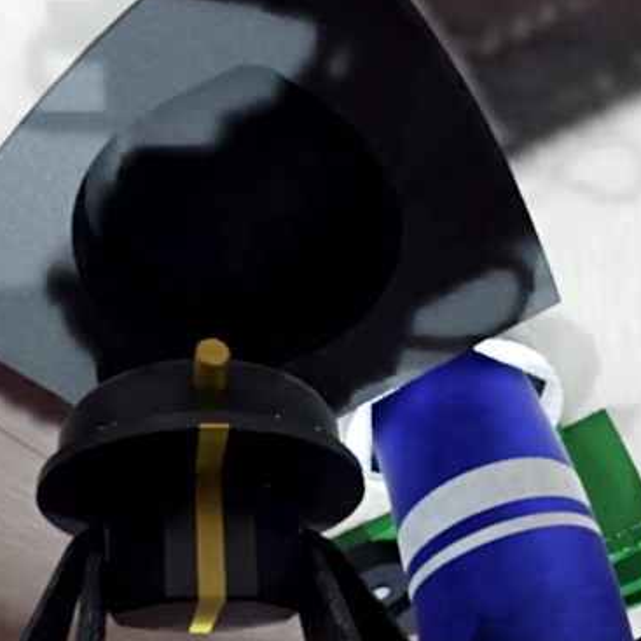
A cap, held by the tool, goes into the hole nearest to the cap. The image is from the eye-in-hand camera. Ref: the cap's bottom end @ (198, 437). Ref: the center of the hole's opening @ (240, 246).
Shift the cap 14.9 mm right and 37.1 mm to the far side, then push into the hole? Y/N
No. That move goes the wrong way. Tilt the cap's back end 12 degrees to the near side, pivoting on its leading end. Shift the cap 14.9 mm right and 37.1 mm to the near side. Then push it straight in.
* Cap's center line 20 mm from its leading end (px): (201, 511)
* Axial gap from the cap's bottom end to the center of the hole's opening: 28.6 mm
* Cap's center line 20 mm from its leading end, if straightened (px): (201, 502)
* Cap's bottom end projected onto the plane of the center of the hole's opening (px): (195, 363)
